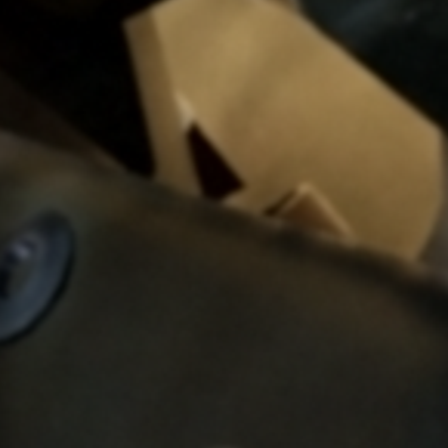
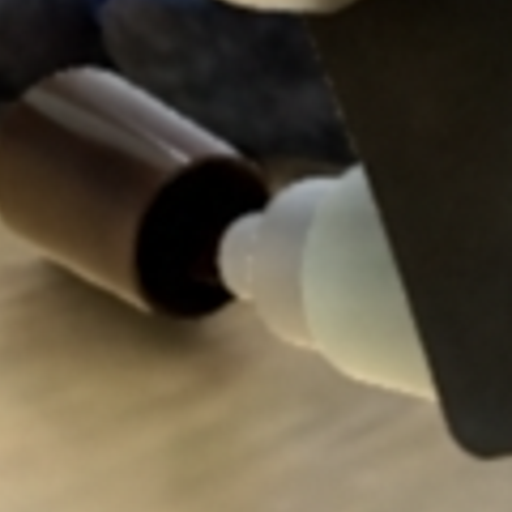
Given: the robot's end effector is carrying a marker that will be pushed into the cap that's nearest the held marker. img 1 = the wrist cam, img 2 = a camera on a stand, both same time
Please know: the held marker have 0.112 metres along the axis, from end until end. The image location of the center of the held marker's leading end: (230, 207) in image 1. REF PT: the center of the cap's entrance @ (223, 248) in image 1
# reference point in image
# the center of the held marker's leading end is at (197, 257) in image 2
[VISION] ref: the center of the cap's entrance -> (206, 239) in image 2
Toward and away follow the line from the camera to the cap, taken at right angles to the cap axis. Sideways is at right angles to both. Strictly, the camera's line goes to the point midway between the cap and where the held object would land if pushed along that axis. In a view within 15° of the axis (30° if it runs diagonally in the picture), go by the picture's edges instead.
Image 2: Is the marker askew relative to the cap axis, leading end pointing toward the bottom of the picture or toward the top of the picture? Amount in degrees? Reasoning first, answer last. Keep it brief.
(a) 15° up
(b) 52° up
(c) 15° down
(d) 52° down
Leading end at (197, 257)
10 mm back along its center line: (278, 266)
If it were straight, that would be at (272, 302)
The difference has a component of 34.0 px toward the top of the picture
At about 13.0 px/mm, that's 34.0 / 13.0 = 2.6 mm
Its rear end leans asin(2.6 / 10) = 15° that way, so its leading end points toward the bottom of the picture
Final answer: c
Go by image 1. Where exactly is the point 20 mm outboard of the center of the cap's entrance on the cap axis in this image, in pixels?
(50, 5)
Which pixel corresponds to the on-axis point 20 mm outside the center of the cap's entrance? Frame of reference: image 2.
(363, 330)
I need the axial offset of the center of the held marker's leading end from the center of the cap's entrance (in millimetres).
1.8 mm
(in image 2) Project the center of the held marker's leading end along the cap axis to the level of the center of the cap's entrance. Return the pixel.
(185, 249)
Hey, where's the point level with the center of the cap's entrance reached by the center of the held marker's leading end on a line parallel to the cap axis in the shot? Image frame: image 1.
(247, 230)
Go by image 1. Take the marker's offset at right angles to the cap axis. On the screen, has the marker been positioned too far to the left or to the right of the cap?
It has been positioned too far to the right.
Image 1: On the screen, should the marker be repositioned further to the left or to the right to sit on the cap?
It should be repositioned further to the left.
